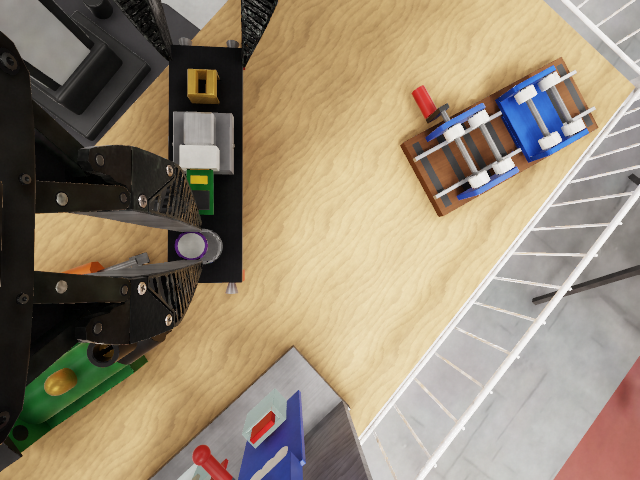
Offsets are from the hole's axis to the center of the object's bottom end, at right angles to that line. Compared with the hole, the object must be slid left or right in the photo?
Right

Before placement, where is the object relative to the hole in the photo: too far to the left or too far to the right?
It's too far to the left.

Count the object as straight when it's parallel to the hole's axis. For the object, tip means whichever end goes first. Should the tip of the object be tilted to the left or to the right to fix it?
The tip should be tilted to the right.
